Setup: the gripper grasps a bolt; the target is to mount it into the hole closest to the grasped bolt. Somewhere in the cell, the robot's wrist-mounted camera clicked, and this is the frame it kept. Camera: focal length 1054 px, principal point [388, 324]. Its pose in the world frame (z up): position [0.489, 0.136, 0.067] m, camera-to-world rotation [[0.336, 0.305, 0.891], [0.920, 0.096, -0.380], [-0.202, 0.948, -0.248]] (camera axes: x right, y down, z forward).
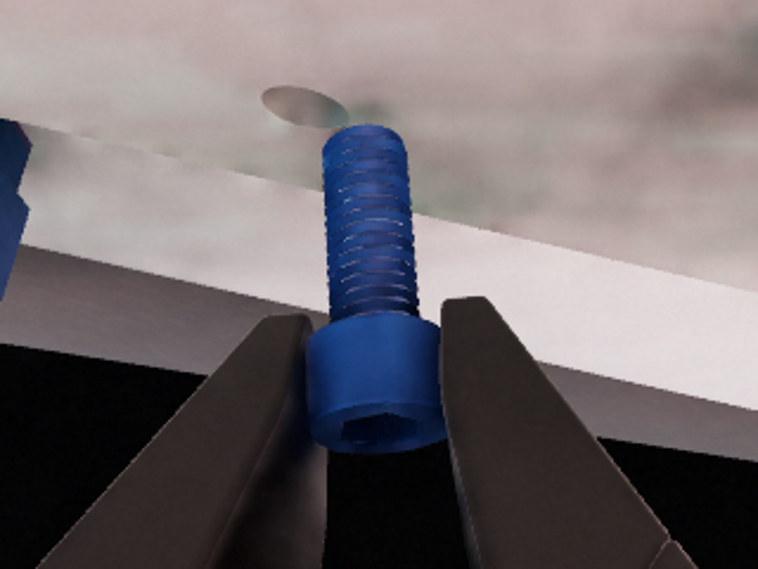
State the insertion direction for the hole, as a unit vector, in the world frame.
[0.00, 0.00, -1.00]
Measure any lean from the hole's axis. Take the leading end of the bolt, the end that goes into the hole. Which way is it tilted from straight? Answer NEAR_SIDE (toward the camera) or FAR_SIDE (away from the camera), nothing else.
FAR_SIDE
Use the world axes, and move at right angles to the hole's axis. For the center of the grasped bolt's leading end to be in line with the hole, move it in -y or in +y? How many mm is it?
-y, 9.3 mm
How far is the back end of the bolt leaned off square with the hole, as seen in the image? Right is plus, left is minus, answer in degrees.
13°
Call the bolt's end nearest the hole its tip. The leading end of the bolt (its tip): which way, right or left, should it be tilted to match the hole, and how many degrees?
Right, 13°
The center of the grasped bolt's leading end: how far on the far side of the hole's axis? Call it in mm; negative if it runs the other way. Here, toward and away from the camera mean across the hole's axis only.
-7.2
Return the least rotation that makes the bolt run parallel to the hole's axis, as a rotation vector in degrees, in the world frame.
[18, 5, 0]
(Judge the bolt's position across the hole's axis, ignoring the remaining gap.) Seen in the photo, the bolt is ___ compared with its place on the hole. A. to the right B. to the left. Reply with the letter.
A
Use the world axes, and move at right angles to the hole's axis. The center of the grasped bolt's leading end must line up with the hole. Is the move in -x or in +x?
+x
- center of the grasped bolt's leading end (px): [364, 150]
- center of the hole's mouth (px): [304, 109]
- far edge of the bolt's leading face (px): [359, 174]
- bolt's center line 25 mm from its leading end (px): [379, 393]
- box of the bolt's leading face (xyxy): [321, 124, 406, 174]
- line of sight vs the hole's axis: 65°
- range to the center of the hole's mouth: 11.1 cm
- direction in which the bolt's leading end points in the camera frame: [-0.06, -0.90, 0.43]
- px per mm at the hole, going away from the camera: 4.1
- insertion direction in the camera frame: [0.20, -0.95, 0.25]
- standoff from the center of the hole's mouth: 5.8 mm
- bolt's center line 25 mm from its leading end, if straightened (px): [306, 403]
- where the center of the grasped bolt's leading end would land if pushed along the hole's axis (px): [376, 95]
